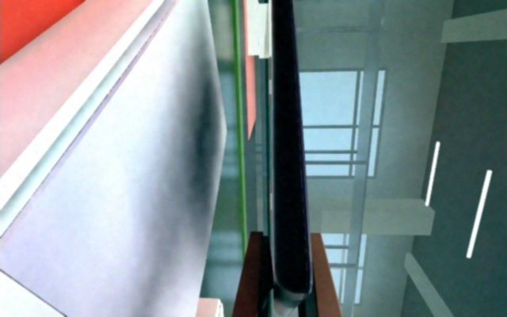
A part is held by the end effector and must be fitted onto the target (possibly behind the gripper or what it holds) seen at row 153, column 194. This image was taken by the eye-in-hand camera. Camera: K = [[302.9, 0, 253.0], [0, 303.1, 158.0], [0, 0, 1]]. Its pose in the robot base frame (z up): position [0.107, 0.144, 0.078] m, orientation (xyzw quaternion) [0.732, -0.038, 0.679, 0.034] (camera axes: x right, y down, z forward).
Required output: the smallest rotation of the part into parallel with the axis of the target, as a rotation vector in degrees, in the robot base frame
[0, -1, 0]

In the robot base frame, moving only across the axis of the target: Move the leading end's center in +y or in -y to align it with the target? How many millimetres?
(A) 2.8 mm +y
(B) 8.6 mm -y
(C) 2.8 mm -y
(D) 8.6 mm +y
B

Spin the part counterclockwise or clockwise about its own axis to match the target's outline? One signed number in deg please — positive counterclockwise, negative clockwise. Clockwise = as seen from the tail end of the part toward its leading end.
-15

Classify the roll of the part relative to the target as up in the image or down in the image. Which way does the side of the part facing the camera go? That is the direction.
Down

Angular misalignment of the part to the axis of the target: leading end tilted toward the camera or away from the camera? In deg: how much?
1° toward

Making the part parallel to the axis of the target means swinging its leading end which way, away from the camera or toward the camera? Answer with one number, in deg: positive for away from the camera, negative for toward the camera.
1

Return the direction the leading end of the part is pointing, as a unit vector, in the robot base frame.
[-0.02, 0.00, -1.00]

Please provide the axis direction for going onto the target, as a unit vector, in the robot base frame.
[0.00, 0.00, -1.00]

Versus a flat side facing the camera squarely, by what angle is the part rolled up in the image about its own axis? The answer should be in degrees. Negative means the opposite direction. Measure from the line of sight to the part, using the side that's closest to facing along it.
35

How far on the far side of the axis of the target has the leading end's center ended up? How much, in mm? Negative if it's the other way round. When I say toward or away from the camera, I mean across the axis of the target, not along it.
12.4

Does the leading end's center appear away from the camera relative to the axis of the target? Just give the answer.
Yes

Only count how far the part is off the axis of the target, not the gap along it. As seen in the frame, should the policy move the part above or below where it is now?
Below

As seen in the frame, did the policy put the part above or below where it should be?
Above

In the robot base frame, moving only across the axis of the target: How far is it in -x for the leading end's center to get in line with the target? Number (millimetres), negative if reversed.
12.8
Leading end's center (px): [272, 133]
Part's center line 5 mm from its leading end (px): [282, 133]
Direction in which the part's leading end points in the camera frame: [-1.00, 0.01, 0.06]
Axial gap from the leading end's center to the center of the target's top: 36.6 mm
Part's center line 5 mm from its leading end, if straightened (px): [282, 133]
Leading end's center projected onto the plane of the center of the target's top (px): [200, 134]
